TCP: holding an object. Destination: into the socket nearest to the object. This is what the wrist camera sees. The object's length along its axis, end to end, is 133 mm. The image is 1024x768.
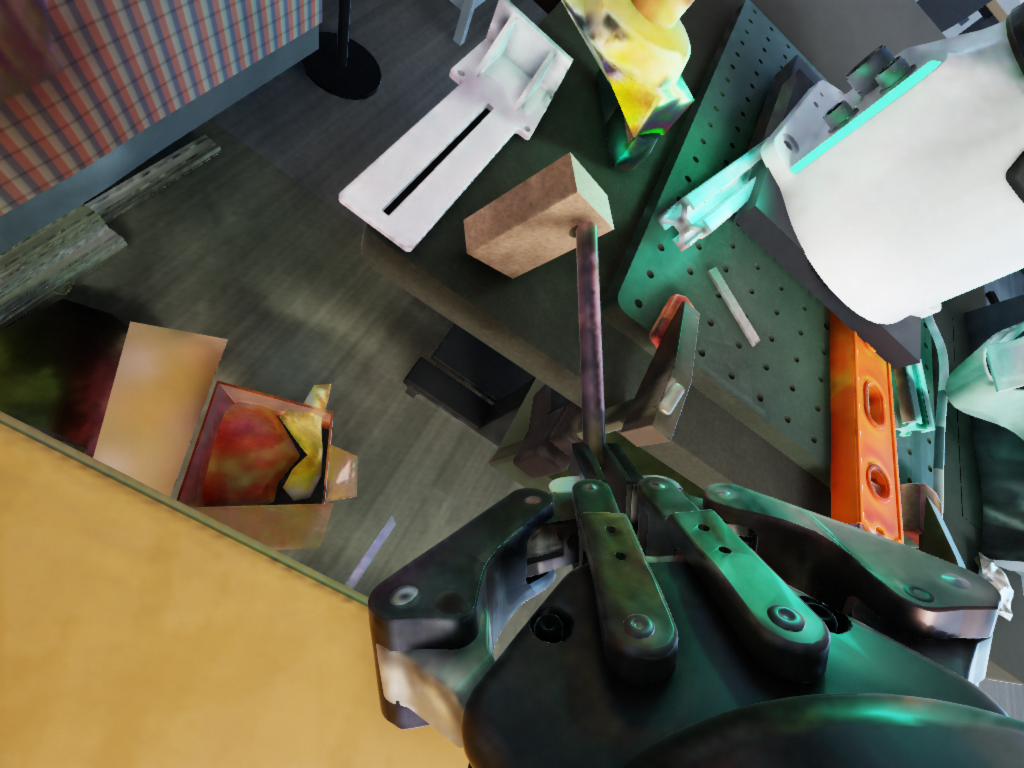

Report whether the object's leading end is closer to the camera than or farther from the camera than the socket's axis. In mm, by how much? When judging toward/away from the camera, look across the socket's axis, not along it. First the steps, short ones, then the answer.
Leading end at (586, 224), socket at (580, 231)
Gap along the axis ≈ 3.3 mm
Pushed straight in, it lands at (585, 218)
Its miss has a component of 10.9 px closer to the camera
Scale that way ≈ 1.28 px/mm
Offset = 10.9 / 1.28 = 8.5 mm
Final answer: 8.5 mm closer

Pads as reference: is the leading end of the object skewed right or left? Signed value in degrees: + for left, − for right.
-1

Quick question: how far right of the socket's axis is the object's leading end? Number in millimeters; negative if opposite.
3.3

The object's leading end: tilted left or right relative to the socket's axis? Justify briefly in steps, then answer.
Leading end at (586, 224)
50 mm back along its center line: (590, 335)
If it were straight, that would be at (606, 330)
The difference has a component of 16.9 px left
At about 2.46 px/mm, that's 16.9 / 2.46 = 6.9 mm
Its rear end leans asin(6.9 / 50) = 8° that way, so its leading end points right
Final answer: Right

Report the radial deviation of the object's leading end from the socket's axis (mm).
9.1
